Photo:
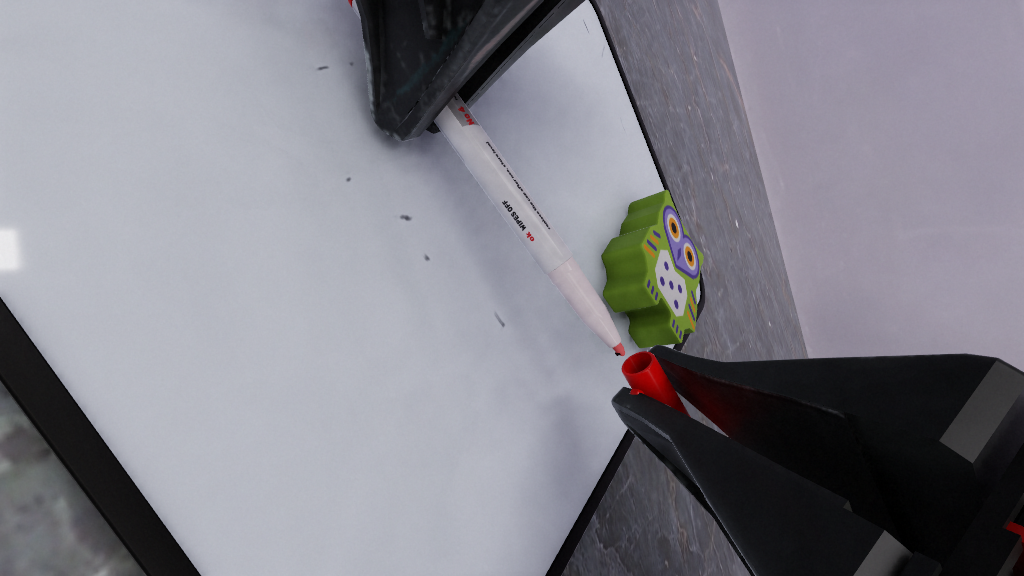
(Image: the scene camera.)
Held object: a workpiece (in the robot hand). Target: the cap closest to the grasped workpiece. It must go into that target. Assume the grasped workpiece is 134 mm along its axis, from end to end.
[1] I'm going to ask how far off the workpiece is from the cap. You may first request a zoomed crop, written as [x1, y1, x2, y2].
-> [560, 290, 680, 410]
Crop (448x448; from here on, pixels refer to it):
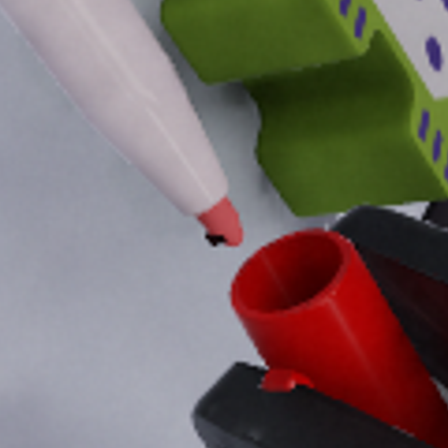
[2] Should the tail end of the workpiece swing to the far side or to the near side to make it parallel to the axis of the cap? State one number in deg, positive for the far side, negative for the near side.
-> -16
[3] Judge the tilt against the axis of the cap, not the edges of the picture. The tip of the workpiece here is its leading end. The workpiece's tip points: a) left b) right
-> b
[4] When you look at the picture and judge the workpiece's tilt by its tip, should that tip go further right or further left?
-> The tip should go further left.
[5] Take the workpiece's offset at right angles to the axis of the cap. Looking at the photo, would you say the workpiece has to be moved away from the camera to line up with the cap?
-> No
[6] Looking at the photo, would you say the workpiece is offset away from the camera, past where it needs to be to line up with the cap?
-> Yes
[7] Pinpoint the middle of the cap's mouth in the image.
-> (289, 273)
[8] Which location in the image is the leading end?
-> (237, 245)
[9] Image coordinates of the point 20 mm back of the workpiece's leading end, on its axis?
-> (89, 40)
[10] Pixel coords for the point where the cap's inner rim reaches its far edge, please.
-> (272, 246)
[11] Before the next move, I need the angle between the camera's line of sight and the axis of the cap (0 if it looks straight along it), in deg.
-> 56°
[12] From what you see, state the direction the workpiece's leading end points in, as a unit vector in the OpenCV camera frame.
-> [0.59, 0.81, 0.04]
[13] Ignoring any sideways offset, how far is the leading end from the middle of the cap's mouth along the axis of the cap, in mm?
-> 3.6 mm
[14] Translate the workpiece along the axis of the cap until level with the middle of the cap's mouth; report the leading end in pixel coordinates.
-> (257, 278)
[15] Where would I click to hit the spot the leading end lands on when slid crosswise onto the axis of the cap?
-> (269, 239)
